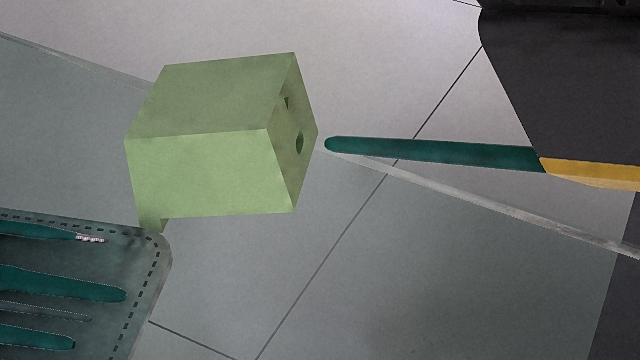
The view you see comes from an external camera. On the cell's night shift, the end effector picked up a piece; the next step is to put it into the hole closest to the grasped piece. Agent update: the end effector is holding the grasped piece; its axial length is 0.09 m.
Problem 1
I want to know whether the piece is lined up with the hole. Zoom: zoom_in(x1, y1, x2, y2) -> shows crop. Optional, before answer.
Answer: zoom_in(270, 50, 450, 230)
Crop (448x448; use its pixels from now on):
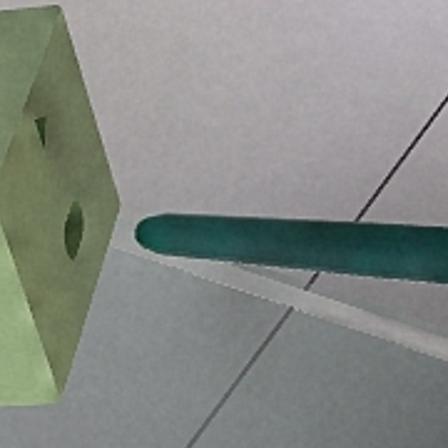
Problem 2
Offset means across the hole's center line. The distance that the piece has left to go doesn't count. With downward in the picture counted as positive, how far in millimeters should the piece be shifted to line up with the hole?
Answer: -1 mm
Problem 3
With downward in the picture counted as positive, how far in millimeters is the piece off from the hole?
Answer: +1 mm
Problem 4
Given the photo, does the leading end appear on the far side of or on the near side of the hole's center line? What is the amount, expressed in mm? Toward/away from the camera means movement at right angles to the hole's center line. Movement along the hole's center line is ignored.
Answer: Far side, 2 mm
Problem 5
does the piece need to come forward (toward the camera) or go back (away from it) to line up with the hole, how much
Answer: forward, 2 mm
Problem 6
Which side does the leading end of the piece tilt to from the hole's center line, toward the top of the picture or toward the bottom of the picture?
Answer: Up
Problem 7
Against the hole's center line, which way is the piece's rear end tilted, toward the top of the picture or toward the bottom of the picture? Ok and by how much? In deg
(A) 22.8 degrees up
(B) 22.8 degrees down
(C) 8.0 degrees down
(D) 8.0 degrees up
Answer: C
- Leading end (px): [138, 231]
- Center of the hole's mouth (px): [74, 230]
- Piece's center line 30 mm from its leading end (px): [399, 251]
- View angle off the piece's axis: 73.5 degrees
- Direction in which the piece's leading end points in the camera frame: [-0.95, -0.08, 0.29]
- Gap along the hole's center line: 7 mm
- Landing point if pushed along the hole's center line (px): [79, 235]
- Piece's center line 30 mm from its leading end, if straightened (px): [399, 213]
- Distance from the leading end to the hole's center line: 2 mm
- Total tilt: 8.0 degrees
